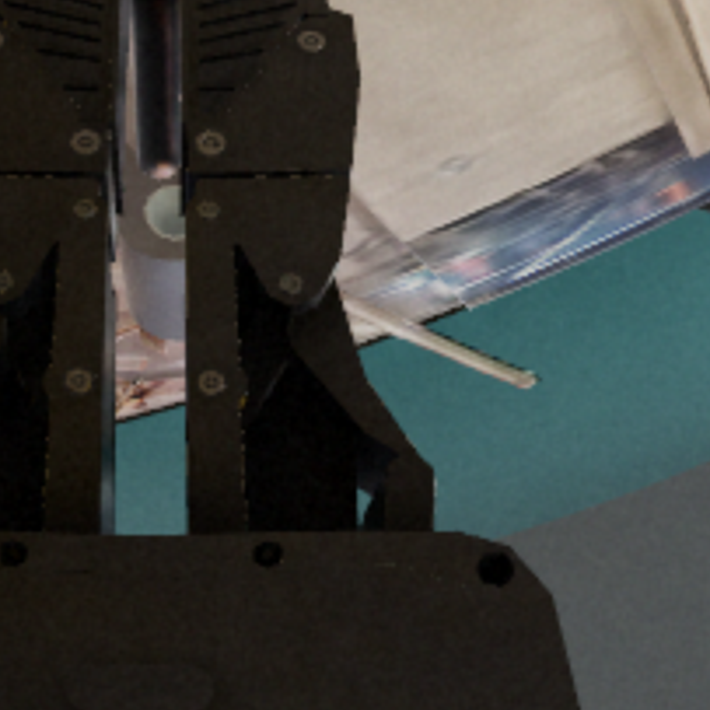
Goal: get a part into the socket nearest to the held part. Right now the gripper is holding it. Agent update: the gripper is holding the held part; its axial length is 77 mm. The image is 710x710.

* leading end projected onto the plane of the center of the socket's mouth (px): (163, 238)
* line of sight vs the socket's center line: 36 degrees

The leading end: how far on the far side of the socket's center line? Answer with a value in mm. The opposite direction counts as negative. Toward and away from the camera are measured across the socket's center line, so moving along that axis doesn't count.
-8

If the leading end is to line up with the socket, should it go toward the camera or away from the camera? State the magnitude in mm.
away, 8 mm
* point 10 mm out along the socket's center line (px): (174, 189)

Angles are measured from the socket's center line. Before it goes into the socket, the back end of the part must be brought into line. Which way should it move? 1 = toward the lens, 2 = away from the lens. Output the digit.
1

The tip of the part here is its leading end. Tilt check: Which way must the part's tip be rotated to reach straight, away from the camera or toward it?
The tip must be rotated 11° away from the camera.
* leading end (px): (158, 166)
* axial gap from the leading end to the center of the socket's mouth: 30 mm
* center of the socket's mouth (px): (175, 212)

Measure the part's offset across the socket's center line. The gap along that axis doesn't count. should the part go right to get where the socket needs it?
yes
